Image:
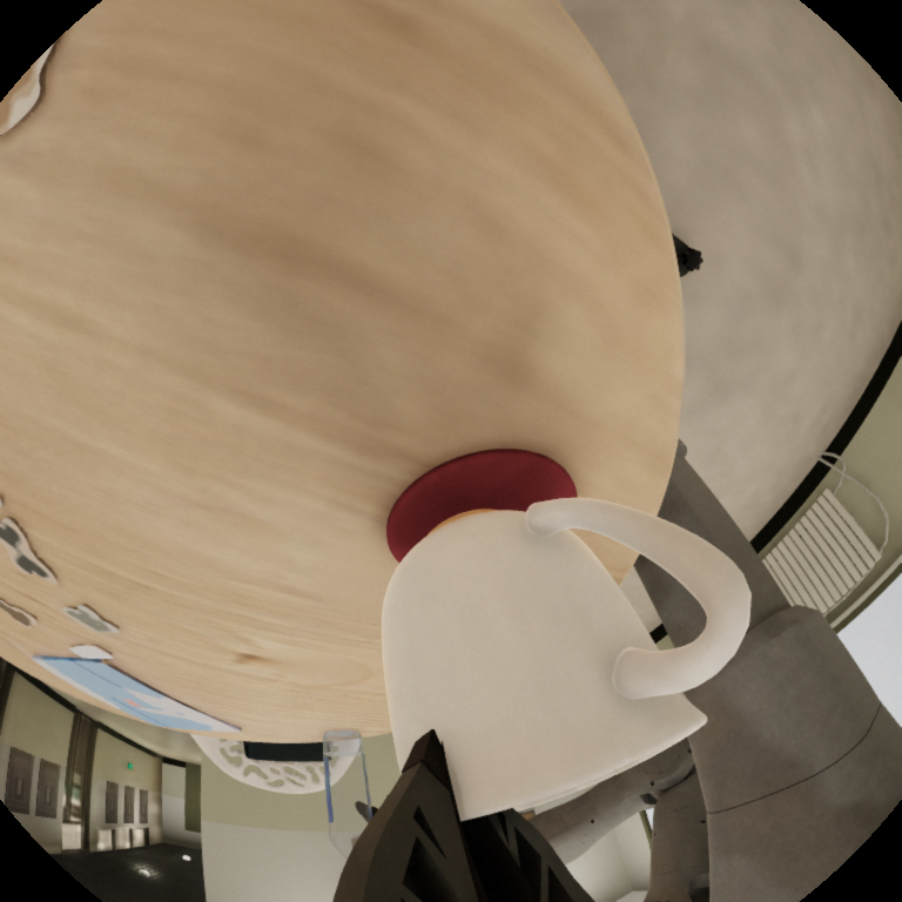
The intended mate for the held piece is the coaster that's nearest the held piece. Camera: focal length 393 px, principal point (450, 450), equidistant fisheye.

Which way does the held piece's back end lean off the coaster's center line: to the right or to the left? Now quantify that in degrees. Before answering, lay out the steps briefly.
Leading end at (472, 549)
50 mm back along its center line: (509, 650)
If it were straight, that would be at (500, 656)
The difference has a component of 10.0 px to the right
At about 2.85 px/mm, that's 10.0 / 2.85 = 3.5 mm
Its back end leans asin(3.5 / 50) = 4° that way, so its leading end points to the left
Final answer: right, 4 degrees
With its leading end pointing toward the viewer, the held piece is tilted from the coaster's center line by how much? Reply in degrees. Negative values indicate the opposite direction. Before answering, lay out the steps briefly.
If it were straight, the held piece would be seen about 55° from end-on
It's seen about 51° from end-on
Its back end leans 55 - 51 = 4° toward the viewer, so its leading end points away from the viewer
Final answer: -4
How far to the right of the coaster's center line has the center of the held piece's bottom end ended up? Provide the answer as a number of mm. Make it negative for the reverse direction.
-8.4
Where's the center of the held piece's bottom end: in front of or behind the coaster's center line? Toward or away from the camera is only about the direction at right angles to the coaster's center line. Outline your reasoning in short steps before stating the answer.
Leading end at (472, 549), coaster at (486, 529)
Gap along the axis ≈ 17.0 mm
Pushed straight on, it lands at (464, 519)
Its miss has a component of 15.7 px toward the viewer
Scale that way ≈ 1.33 px/mm
Offset = 15.7 / 1.33 = 11.8 mm
Final answer: in front
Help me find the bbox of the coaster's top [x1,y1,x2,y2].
[386, 453, 577, 583]
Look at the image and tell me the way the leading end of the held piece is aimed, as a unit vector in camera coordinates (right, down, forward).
[-0.22, -0.55, 0.81]
